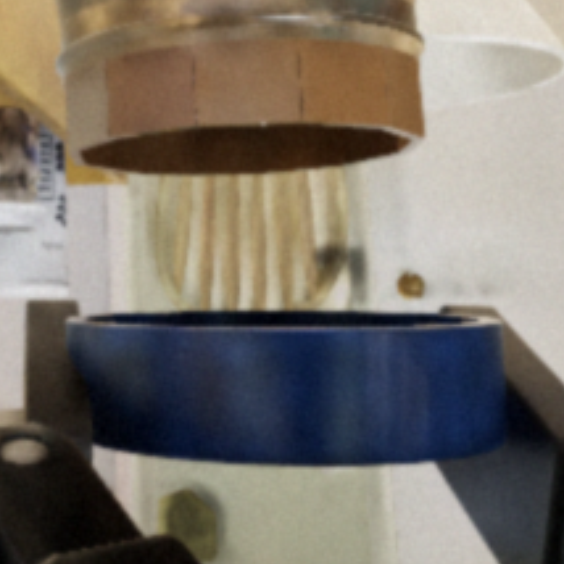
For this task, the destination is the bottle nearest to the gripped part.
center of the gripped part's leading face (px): (275,318)
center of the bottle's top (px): (240,154)
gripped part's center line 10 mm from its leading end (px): (279,403)
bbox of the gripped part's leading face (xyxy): [66, 310, 502, 329]
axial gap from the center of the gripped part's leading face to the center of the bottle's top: 20.5 mm
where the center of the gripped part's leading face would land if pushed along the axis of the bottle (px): (265,149)
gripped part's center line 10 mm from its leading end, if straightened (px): (281,403)
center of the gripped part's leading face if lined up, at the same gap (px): (250,318)
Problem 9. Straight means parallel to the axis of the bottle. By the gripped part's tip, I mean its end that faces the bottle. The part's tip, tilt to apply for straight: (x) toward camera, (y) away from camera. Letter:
y
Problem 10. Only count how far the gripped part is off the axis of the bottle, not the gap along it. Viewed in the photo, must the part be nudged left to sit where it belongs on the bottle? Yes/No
Yes
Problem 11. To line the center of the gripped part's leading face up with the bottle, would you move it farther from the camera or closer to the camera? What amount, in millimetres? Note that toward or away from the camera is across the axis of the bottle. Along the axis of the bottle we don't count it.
Can't tell exactly from this view: probably between 1.0 mm farther and 13.0 mm farther. A closer look or another angle would help.
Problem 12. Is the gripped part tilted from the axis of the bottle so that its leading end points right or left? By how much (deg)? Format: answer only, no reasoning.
right, 1°
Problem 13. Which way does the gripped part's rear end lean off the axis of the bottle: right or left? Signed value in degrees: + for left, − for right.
1
